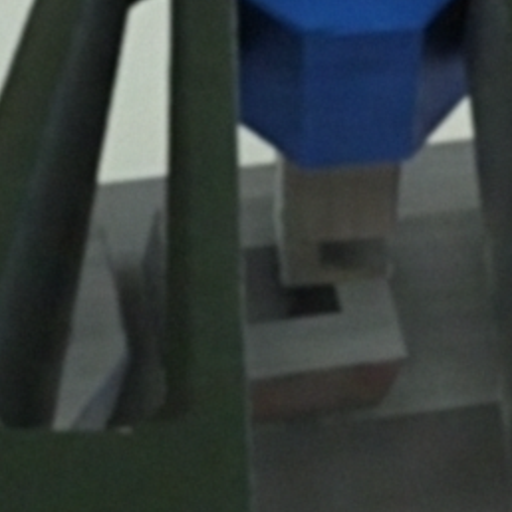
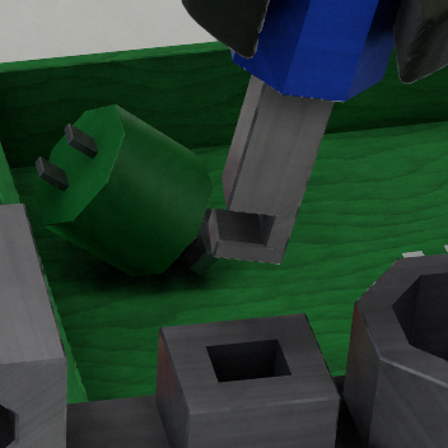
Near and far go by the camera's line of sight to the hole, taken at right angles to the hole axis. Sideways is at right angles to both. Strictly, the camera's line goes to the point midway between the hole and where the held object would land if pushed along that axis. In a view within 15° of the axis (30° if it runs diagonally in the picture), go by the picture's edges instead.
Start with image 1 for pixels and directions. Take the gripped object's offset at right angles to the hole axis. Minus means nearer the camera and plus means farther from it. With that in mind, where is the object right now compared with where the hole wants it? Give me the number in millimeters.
-2.3 mm

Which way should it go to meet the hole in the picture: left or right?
Left

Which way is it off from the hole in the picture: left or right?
Right

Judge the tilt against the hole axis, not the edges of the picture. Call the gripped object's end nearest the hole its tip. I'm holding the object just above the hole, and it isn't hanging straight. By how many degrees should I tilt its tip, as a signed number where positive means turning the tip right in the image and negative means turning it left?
-10°

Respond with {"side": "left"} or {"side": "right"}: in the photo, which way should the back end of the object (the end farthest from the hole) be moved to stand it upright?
{"side": "right"}

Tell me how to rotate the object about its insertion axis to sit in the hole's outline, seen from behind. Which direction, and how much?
Counterclockwise, 7 degrees

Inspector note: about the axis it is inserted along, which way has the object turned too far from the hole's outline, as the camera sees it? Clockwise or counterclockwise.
clockwise
